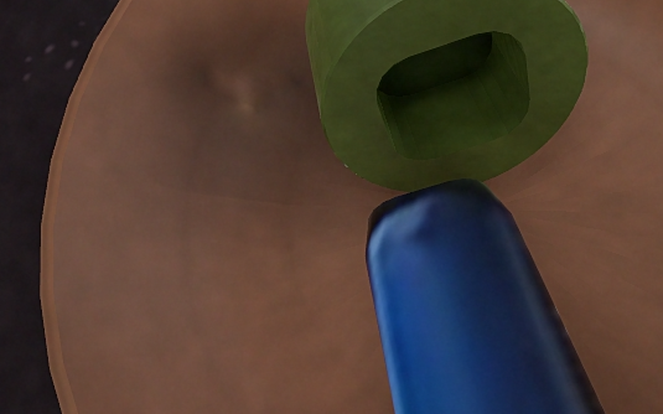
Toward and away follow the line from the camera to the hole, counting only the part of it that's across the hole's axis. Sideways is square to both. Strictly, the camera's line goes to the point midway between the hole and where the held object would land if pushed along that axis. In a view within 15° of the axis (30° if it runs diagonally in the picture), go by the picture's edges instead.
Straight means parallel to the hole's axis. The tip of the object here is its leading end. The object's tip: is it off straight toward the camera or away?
Toward, by 6°.
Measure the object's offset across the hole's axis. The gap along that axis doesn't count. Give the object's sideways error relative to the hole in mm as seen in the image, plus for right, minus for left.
-11.4 mm
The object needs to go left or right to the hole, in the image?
Right
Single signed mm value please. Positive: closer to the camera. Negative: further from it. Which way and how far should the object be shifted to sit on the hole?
2.3
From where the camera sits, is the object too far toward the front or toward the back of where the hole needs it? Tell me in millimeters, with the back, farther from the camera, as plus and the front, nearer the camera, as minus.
+2.3 mm
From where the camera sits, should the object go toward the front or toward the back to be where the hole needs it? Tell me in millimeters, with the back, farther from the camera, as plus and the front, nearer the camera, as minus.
-2.3 mm
